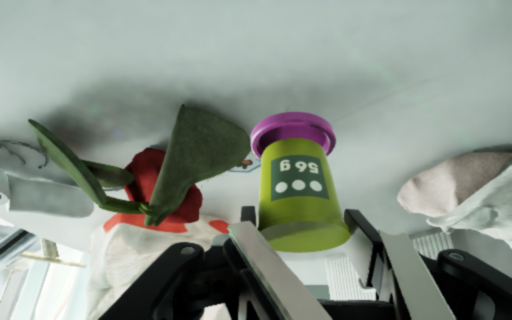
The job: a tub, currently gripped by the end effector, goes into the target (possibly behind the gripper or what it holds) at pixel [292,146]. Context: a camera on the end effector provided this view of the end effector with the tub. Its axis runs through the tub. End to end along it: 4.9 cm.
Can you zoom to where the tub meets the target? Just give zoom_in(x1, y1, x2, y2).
zoom_in(210, 90, 410, 290)
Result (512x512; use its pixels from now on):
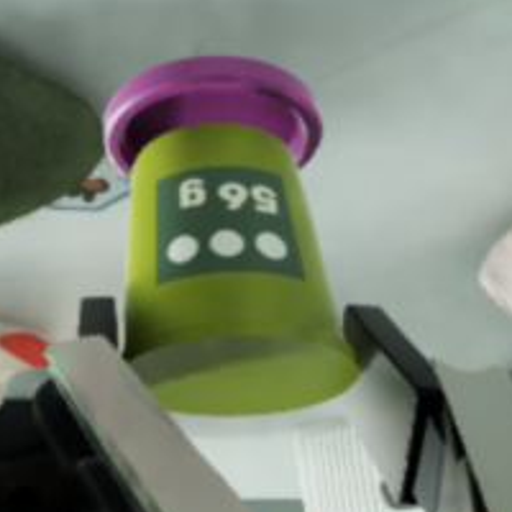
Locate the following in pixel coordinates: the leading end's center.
[212, 169]
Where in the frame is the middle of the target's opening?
[212, 145]
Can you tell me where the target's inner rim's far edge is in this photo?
[214, 191]
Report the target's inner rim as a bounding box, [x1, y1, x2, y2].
[120, 90, 305, 191]
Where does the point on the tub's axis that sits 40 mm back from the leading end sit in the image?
[223, 335]
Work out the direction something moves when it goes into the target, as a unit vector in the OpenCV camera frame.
[0.03, -0.86, 0.51]
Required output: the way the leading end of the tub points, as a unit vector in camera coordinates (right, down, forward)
[0.01, -0.84, 0.54]
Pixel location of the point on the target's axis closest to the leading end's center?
[213, 168]
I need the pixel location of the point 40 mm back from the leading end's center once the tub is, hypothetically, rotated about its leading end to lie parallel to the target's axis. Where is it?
[219, 338]
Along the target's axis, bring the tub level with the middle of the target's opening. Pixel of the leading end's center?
[212, 146]
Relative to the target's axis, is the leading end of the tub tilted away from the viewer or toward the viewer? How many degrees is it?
away, 2°
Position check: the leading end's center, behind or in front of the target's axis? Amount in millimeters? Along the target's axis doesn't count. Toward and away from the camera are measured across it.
behind, 0.3 mm
